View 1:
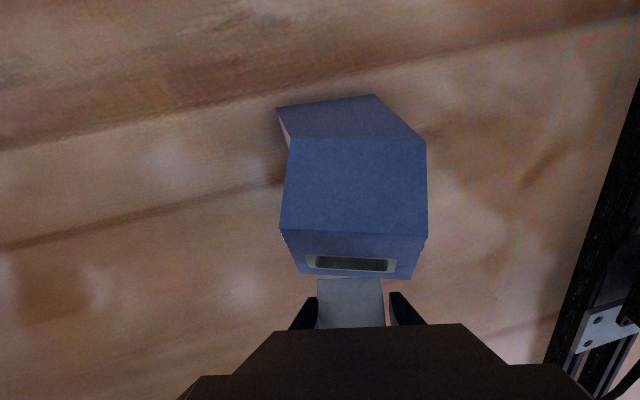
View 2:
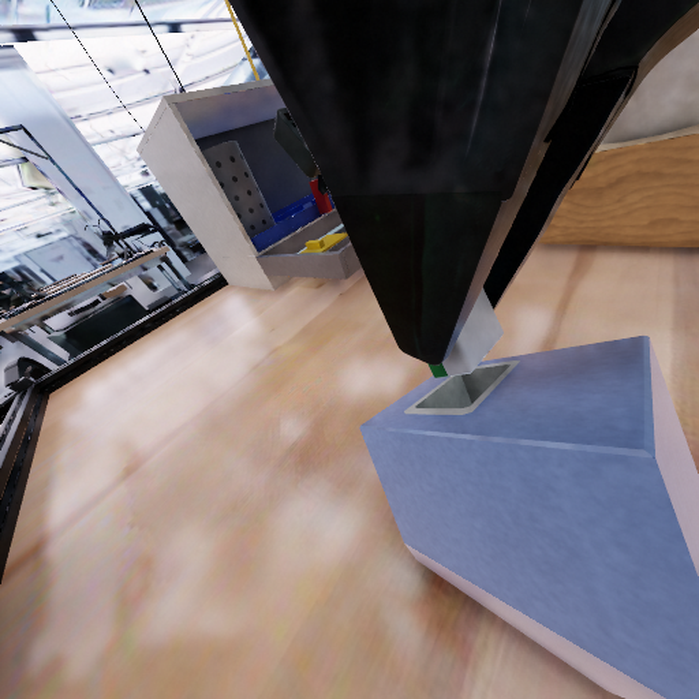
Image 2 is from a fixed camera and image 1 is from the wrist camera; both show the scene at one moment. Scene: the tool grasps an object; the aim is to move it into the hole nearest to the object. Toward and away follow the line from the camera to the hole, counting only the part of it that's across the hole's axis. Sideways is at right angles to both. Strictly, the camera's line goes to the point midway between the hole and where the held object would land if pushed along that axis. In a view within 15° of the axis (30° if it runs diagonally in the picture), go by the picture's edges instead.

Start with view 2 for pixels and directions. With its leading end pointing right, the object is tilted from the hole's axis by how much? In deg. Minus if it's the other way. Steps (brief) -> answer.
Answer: Leading end at [471, 356]
10 mm back along its center line: [456, 324]
If it were straight, that would be at [458, 322]
The difference has a component of 3.3 px left
At about 3.99 px/mm, that's 3.3 / 3.99 = 0.8 mm
Its tail end leans asin(0.8 / 10) = 5° that way, so its leading end points right
=> +5
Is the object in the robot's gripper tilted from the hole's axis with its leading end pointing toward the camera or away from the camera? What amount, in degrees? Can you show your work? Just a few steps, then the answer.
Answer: If it were straight, the object would be seen about 78° from end-on
It's seen about 73° from end-on
Its tail end leans 78 - 73 = 5° toward the camera, so its leading end points away from the camera
=> 5 degrees away
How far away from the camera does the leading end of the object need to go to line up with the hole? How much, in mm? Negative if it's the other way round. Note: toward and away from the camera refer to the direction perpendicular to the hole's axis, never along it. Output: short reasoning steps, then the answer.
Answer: View 2: leading end at [471, 356], hole at [464, 385]
View 1: leading end at [348, 279], hole at [350, 263]
Let g be the gap along the axis, d the offset away from view 2's camera, and s the offset to the right in view 2
s ≈ 4.5 mm
In view 2 it looks 7.0 mm out along the axis: 0.95 g + 0.3 d - 0.01 s = 7.0
In view 1 it looks -0.3 mm across the axis (right is positive): -0.85 d - 0.53 s = -0.3
Solving: g = 8.2 mm, d = -2.5 mm
=> +2.5
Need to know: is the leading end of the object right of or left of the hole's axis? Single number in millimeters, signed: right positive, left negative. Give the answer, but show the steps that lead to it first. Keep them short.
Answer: Leading end at [471, 356], hole at [464, 385]
Gap along the axis ≈ 8.1 mm
Pushed straight in, it lands at [481, 383]
Its miss has a component of 17.3 px right
Scale that way ≈ 3.82 px/mm
Offset = 17.3 / 3.82 = 4.5 mm
=> +4.5
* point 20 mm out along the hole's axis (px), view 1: [347, 312]
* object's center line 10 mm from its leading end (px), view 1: [350, 305]
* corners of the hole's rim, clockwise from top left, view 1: [312, 255], [389, 259], [386, 271], [315, 267]
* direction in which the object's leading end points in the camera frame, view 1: [-0.03, -0.91, 0.41]
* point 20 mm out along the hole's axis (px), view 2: [440, 322]
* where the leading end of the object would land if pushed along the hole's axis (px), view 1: [350, 260]
